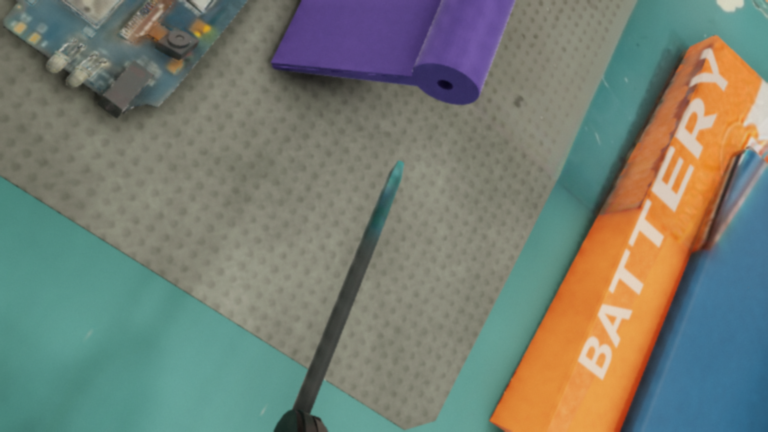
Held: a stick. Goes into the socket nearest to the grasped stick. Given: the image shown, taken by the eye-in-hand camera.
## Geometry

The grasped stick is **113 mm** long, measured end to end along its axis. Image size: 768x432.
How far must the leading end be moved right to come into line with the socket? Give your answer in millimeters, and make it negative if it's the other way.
3.2
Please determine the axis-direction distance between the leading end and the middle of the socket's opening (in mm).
29.8
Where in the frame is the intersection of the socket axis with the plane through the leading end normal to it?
[406, 180]
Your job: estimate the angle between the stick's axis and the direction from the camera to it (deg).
63
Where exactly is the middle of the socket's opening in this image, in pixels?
[445, 84]
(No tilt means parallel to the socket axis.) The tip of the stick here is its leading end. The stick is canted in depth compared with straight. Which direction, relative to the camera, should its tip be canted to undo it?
Toward the camera
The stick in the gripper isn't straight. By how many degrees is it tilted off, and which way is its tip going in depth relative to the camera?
6°, tip away from the camera
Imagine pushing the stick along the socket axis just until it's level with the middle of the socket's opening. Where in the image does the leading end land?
[441, 61]
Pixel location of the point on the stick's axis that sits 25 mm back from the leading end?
[363, 253]
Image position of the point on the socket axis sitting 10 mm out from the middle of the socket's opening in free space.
[432, 116]
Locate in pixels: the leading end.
[400, 162]
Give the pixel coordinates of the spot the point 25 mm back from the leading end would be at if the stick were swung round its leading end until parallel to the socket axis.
[362, 256]
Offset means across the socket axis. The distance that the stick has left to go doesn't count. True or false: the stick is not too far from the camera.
True
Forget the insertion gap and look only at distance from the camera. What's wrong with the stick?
Too close to the camera.
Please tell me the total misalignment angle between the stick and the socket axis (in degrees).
6
